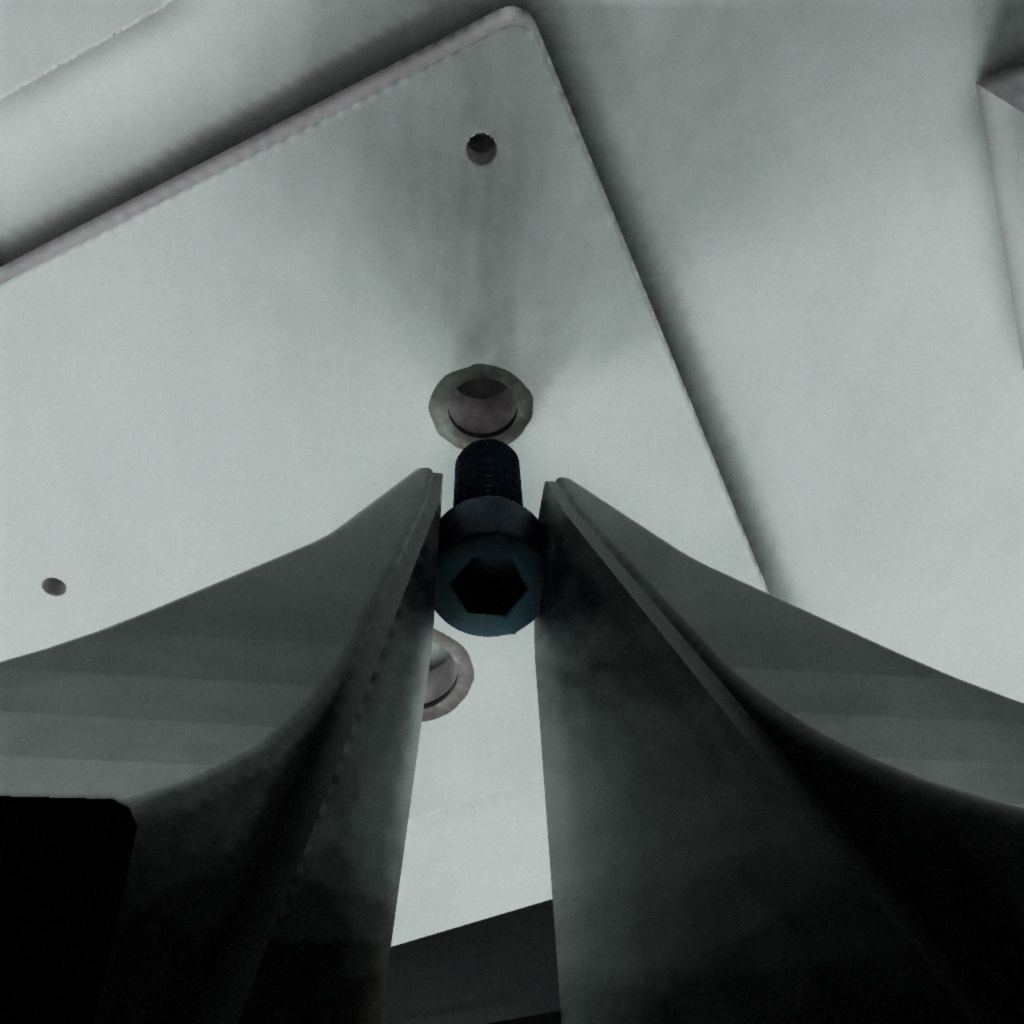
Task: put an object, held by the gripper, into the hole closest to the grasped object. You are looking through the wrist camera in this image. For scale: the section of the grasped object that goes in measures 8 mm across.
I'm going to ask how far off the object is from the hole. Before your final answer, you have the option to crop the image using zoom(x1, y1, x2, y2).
zoom(260, 180, 700, 620)
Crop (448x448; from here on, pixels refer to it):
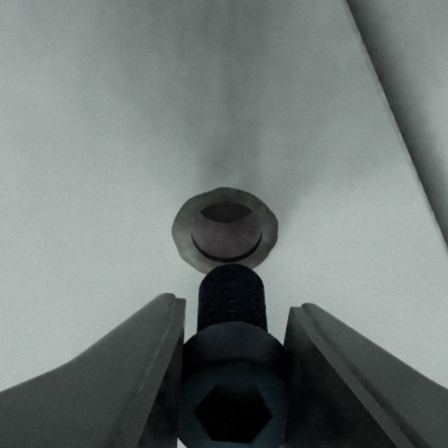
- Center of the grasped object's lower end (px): (231, 292)
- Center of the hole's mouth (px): (226, 232)
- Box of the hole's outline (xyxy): [191, 201, 262, 263]
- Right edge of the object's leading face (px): (264, 291)
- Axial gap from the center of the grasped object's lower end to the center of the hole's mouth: 6.9 mm
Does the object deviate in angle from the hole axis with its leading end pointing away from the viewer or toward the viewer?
Away
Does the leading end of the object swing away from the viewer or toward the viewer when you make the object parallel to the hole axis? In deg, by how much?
9.1 deg toward
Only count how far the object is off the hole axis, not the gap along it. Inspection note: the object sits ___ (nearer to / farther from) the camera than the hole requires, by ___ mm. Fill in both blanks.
Farther from, 4.4 mm
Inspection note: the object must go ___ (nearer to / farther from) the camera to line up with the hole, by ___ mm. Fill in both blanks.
Nearer to, 4.4 mm
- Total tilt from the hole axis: 9.1 deg
